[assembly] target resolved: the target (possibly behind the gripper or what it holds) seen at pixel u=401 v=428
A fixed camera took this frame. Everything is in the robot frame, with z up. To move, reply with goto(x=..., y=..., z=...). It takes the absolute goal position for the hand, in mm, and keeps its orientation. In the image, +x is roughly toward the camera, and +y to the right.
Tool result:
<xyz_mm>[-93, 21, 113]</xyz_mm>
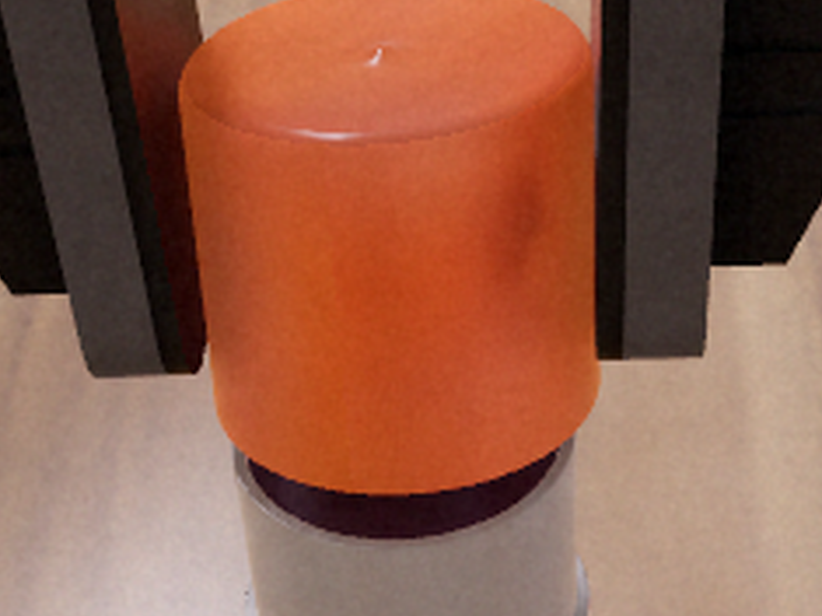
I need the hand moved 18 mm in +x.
goto(x=-75, y=21, z=113)

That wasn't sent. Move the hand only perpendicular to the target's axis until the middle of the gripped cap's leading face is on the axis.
goto(x=-93, y=21, z=113)
